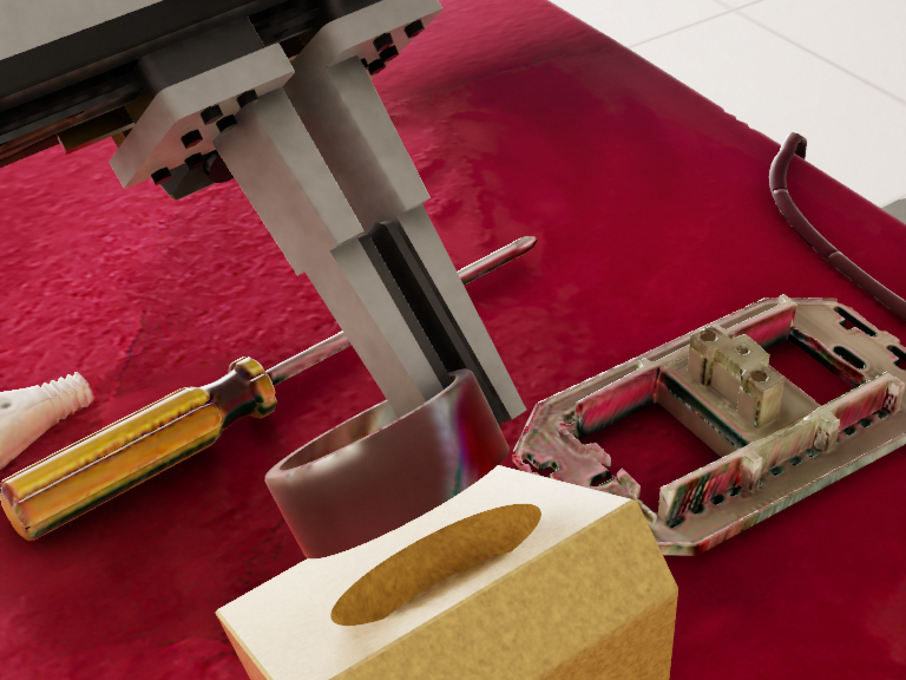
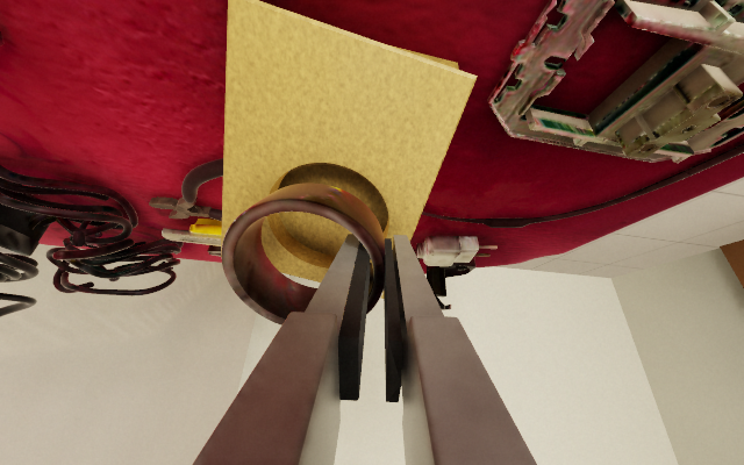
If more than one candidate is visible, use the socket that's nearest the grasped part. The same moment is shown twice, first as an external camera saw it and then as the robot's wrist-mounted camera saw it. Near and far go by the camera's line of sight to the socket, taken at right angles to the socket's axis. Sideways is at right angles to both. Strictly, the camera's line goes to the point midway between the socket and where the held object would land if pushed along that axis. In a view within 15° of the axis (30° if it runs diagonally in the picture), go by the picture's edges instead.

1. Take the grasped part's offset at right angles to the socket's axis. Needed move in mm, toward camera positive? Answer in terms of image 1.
-2.6 mm

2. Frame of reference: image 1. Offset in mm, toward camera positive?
2.6 mm

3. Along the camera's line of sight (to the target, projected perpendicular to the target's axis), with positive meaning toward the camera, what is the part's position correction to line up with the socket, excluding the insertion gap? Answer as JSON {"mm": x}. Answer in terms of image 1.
{"mm": -2.6}

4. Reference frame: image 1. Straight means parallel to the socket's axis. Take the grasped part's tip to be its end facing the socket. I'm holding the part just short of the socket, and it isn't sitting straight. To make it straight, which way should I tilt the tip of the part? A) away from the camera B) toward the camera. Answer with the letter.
A

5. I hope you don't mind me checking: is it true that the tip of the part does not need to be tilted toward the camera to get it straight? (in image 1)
Yes
